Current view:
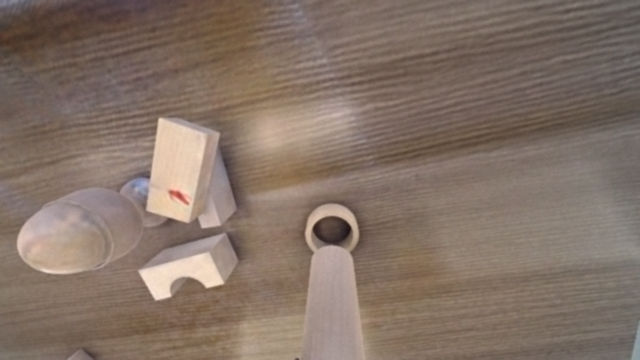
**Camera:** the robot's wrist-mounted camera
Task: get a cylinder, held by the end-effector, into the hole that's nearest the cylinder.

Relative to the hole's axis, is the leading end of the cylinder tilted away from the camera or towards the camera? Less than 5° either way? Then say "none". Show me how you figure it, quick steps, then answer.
If it were straight, the cylinder would be seen about 36° from end-on
It's seen about 43° from end-on
Its tail end leans 43 - 36 = 7° away from the camera, so its leading end points towards the camera
Answer: Towards

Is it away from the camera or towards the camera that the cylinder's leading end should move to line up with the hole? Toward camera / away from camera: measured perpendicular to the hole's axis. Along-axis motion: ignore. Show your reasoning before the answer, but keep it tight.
Leading end at x=332, y=262, hole at x=331, y=235
Gap along the axis ≈ 14.7 mm
Pushed straight in, it lands at x=331, y=250
Its miss has a component of 15.2 px away from the camera
Scale that way ≈ 1.13 px/mm
Offset = 15.2 / 1.13 = 13.5 mm
Answer: Towards
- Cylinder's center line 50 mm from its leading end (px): x=332, y=330
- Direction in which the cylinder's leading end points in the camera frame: [0.05, -0.40, 0.92]
